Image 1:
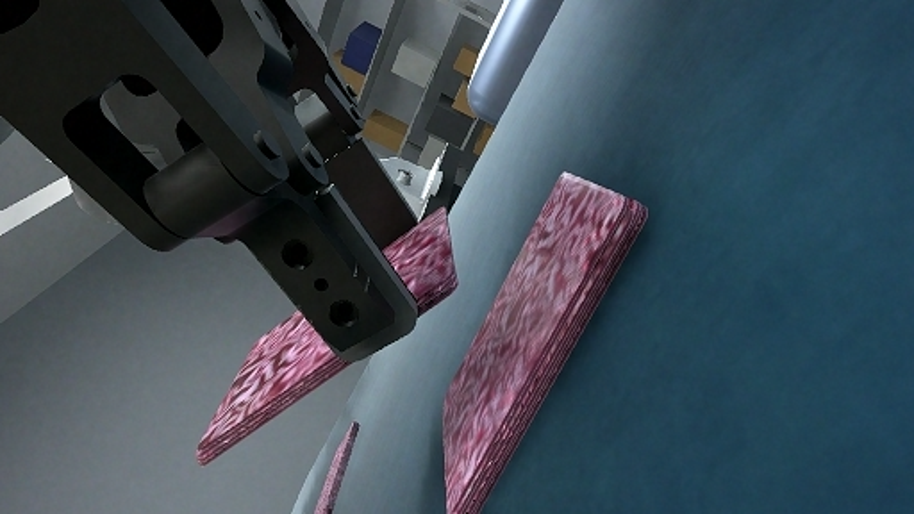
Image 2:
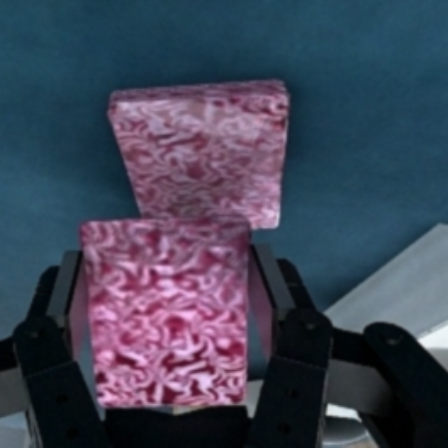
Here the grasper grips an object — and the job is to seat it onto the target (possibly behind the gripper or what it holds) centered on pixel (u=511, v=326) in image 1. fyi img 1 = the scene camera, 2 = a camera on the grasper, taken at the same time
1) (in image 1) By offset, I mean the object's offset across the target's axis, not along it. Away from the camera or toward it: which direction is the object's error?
Away from the camera.
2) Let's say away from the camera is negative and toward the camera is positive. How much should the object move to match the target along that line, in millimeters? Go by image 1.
+24.4 mm
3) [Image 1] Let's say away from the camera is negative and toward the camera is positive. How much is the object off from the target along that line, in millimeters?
-24.4 mm
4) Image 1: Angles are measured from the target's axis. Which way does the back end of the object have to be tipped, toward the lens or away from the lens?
Away from the lens
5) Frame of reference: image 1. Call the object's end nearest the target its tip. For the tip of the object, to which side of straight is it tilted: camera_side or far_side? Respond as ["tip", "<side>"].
["tip", "far_side"]
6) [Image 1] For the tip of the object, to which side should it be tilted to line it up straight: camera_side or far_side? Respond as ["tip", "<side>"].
["tip", "camera_side"]
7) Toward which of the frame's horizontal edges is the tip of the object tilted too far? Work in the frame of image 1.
Toward the bottom edge
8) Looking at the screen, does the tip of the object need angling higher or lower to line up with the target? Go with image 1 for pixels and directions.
Higher
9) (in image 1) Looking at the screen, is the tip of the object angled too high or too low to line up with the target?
Too low
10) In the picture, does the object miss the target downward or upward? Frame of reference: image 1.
It misses downward in the picture.
